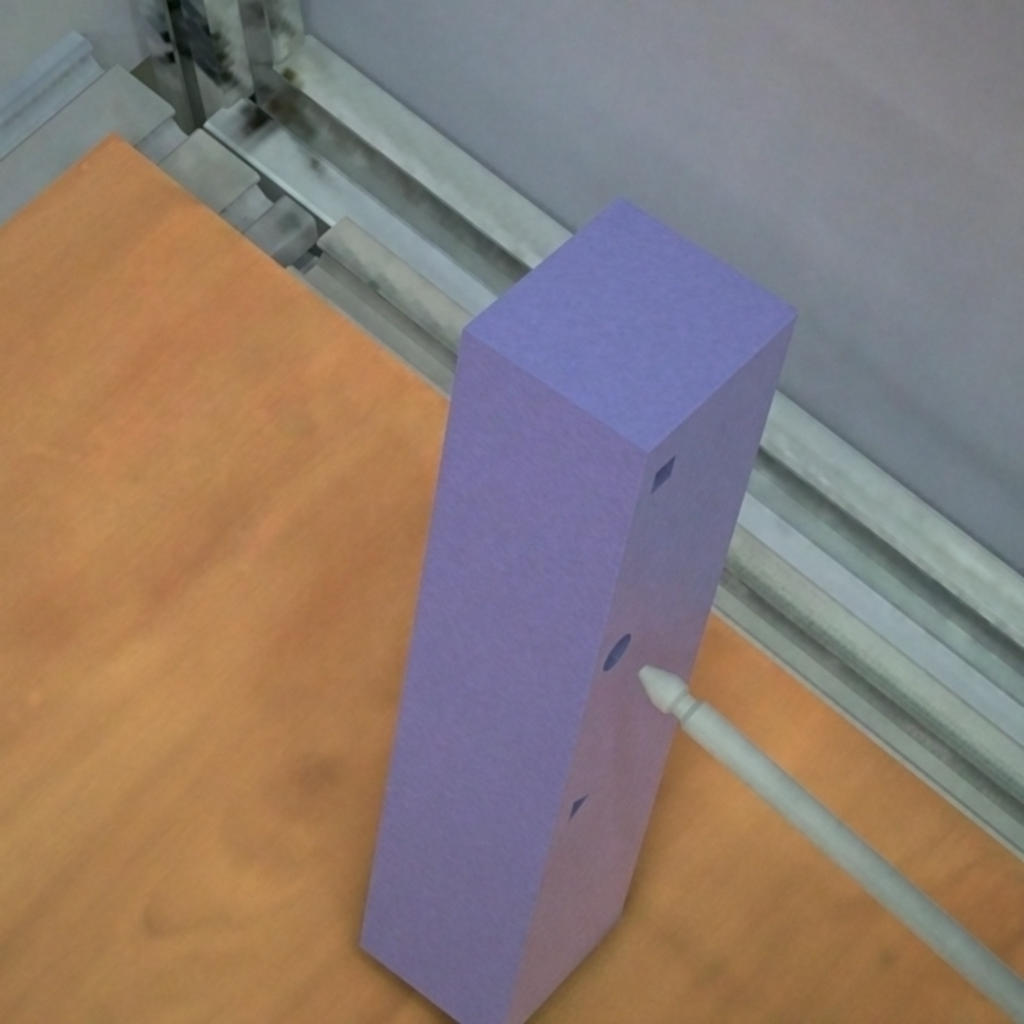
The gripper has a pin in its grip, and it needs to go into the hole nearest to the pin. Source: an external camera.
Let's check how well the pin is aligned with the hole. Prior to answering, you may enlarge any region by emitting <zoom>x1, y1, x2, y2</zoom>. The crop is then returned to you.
<zoom>520, 570, 770, 820</zoom>
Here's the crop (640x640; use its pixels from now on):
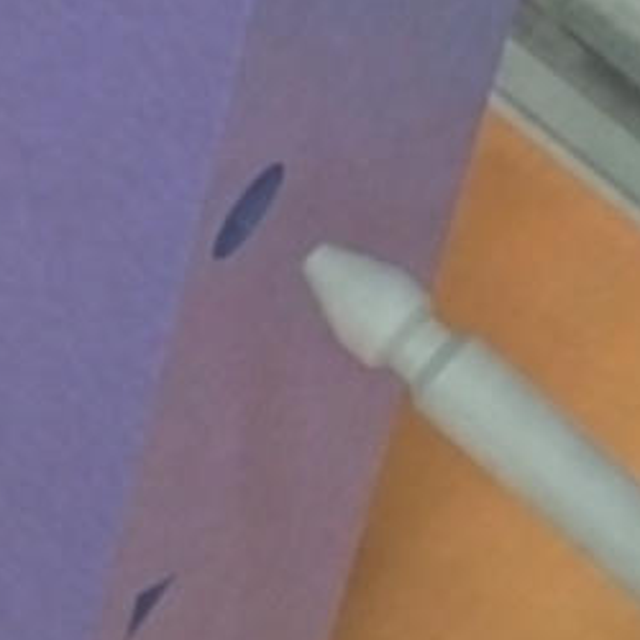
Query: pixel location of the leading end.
(310, 252)
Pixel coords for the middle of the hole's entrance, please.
(248, 211)
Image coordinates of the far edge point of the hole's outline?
(261, 220)
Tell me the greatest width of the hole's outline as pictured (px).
116
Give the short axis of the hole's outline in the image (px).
30
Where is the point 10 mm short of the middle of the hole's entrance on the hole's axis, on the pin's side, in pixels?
(371, 297)
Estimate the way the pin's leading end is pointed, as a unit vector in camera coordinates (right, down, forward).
[-0.74, -0.65, 0.16]
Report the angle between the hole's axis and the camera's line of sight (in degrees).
74.8
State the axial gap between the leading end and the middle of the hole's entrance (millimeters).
4.9
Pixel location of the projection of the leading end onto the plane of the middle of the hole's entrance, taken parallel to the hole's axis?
(250, 210)
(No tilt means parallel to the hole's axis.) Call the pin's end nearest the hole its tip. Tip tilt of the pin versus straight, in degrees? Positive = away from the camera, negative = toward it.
-9.1°
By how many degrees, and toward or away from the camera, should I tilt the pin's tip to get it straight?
9.1 degrees, away from the camera.
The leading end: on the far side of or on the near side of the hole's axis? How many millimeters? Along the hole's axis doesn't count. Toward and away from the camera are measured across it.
0.2 mm to the far side
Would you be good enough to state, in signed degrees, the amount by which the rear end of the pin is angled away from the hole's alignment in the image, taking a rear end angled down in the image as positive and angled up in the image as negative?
+6.3°
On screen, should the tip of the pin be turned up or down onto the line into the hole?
down
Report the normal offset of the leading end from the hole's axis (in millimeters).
0.2
